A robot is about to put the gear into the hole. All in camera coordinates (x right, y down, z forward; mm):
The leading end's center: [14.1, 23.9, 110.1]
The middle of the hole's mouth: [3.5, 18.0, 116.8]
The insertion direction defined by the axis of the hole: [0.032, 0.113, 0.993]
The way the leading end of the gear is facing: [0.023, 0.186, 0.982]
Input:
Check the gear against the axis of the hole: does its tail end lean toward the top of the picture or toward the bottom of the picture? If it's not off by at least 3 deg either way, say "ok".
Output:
Up
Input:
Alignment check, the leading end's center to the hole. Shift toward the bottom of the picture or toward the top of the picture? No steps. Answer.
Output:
Up
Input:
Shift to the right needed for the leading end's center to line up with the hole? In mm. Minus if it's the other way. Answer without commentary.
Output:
-11
